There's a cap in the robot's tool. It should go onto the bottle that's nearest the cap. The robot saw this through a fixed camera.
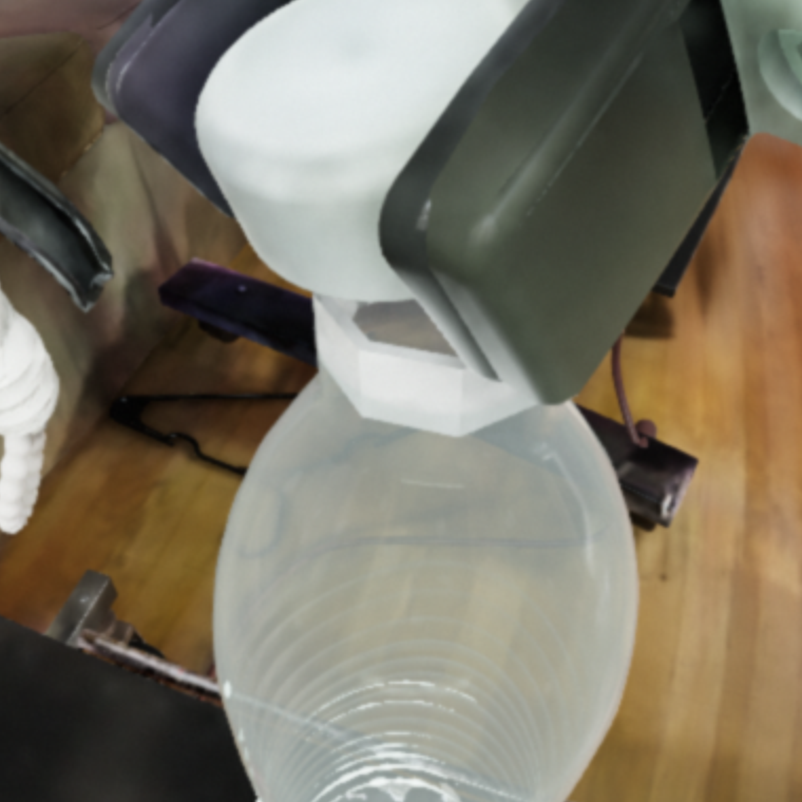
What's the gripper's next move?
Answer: Tilt the cap's rear end 11° right and 11° to the far side, pivoting on its bottom. Shift the cap 2.5 mm right and 2.1 mm to the far side. Then push it straight on.

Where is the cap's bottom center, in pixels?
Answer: [407, 170]

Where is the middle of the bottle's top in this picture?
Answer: [439, 281]

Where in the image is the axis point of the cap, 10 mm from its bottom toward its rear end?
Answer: [374, 75]

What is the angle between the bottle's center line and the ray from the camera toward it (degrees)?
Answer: 54°

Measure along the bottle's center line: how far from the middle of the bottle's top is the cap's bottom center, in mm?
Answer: 13.1 mm

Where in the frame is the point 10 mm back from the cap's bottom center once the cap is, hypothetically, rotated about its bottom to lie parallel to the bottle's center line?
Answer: [398, 60]

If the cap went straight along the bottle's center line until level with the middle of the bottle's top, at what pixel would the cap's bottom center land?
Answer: [413, 295]
